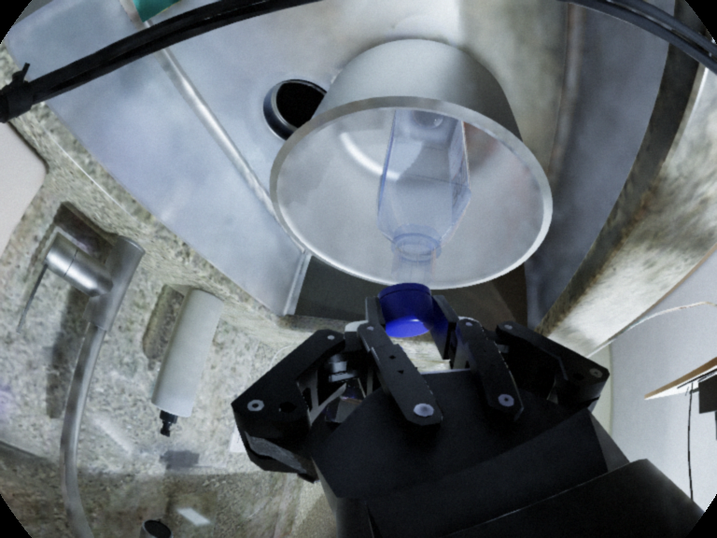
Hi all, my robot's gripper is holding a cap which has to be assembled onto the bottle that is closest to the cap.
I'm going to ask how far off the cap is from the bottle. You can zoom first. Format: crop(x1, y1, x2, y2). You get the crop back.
crop(360, 250, 470, 360)
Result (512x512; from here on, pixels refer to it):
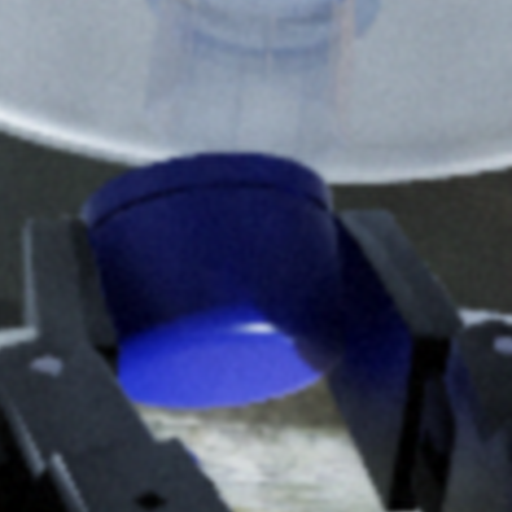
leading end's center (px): (205, 211)
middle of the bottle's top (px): (245, 130)
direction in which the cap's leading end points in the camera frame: [-0.03, -0.86, 0.51]
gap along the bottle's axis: 0.0093 m
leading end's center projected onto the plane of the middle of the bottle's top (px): (214, 145)
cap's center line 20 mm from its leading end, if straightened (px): (184, 362)

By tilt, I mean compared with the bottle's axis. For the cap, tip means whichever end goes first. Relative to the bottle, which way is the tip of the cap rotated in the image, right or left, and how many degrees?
Left, 13 degrees

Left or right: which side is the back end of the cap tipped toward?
Right

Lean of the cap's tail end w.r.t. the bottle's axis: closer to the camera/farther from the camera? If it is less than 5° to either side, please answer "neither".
neither

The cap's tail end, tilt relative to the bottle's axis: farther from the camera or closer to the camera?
closer

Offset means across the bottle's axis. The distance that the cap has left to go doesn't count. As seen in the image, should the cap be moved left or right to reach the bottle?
Right

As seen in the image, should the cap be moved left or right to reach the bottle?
Right

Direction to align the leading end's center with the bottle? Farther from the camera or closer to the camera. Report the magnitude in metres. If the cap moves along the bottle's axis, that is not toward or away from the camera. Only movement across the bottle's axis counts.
closer, 0.0051 m
